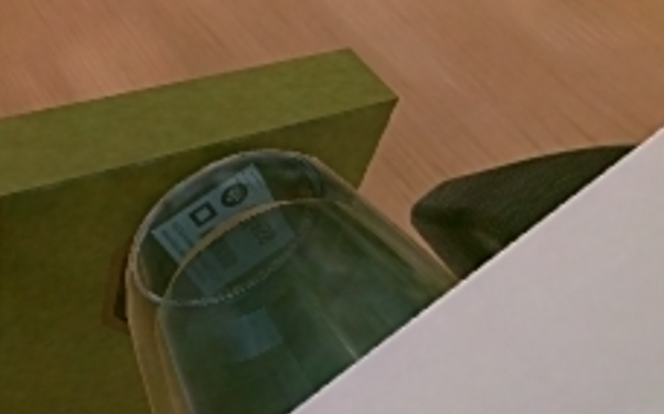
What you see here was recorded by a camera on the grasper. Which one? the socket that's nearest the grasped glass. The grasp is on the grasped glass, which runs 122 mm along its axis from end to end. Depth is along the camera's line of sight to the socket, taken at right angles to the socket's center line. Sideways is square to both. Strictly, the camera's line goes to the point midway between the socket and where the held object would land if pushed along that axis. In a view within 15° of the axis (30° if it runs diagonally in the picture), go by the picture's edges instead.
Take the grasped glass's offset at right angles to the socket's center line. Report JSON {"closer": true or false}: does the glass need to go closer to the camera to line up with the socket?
{"closer": false}

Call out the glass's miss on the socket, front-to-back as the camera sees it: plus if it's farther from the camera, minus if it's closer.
-15.8 mm

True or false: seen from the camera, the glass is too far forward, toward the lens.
True

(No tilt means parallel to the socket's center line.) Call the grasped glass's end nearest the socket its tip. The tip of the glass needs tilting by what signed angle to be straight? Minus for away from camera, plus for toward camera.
+5°

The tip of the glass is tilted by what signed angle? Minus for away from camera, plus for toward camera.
-5°
